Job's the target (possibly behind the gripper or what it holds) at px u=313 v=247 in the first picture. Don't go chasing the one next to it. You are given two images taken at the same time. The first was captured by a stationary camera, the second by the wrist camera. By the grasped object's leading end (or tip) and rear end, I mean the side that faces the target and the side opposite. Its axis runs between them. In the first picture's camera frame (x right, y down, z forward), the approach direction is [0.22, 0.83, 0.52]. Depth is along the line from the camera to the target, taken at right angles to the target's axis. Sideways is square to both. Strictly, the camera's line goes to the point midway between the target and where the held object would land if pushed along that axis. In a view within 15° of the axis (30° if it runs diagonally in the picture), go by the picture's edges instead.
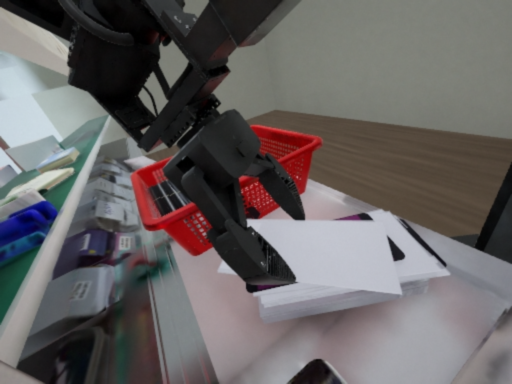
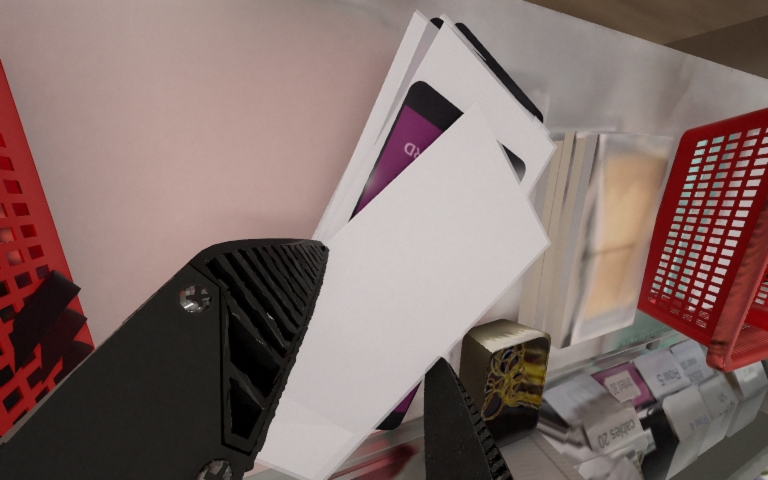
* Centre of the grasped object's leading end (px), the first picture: (300, 246)
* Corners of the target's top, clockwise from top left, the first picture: (243, 240), (366, 211), (408, 257), (246, 294)
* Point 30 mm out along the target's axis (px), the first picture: (311, 228)
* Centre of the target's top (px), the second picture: (405, 282)
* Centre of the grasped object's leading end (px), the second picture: (390, 309)
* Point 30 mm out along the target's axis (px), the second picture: (439, 312)
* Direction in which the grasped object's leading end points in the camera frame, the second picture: [-0.34, -0.24, 0.91]
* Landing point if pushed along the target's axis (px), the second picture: (388, 306)
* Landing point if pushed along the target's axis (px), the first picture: (301, 248)

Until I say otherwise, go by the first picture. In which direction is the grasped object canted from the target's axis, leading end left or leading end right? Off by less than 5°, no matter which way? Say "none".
none

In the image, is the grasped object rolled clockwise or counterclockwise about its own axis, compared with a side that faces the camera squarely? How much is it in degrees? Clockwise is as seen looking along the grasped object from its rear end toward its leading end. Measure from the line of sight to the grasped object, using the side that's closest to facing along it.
Clockwise, 14°

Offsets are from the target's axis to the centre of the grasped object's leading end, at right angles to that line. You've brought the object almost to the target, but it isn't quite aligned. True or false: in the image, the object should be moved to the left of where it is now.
False

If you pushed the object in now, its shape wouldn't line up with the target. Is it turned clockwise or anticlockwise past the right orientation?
It's turned clockwise past it.

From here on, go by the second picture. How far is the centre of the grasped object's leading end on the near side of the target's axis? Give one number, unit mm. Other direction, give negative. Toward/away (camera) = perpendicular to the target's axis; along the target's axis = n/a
-3.1

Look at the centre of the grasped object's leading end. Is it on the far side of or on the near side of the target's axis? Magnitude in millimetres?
Far side, 3.1 mm
